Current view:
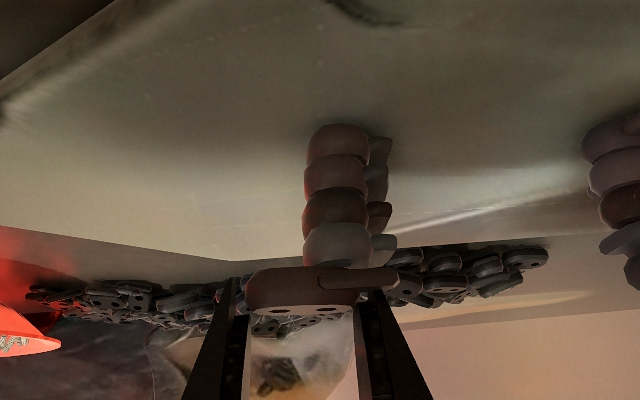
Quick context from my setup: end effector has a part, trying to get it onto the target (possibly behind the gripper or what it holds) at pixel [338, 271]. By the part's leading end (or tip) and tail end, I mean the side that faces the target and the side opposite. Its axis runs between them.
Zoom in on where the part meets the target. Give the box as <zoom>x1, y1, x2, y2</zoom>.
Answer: <zoom>190, 150, 420, 380</zoom>
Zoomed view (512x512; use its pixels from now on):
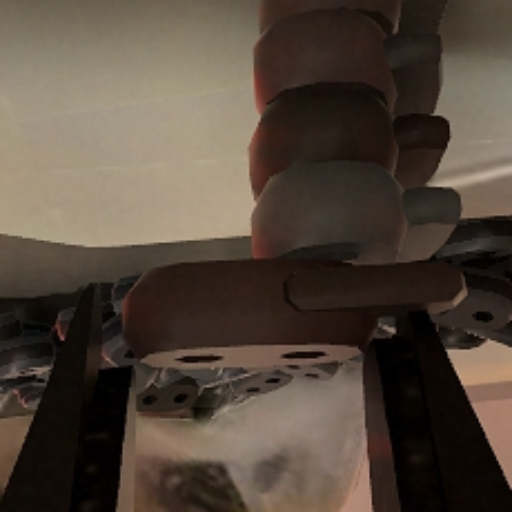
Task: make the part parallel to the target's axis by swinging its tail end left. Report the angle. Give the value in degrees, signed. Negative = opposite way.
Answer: -1
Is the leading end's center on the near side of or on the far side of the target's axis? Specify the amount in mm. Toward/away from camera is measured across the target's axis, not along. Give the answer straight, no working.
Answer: 3.1 mm to the near side
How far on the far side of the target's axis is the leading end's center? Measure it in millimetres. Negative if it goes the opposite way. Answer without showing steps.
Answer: -3.1
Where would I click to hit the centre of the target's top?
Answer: [330, 269]
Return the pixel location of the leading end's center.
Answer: [249, 275]
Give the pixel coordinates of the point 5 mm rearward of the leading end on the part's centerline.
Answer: [251, 331]
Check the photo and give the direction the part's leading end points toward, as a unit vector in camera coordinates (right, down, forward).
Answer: [-0.05, -0.93, 0.36]
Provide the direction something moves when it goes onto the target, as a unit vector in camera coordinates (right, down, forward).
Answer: [-0.07, -0.93, 0.36]
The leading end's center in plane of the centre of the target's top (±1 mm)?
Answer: yes
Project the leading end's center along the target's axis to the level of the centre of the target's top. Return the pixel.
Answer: [248, 267]
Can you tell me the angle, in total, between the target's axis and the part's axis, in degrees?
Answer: 1
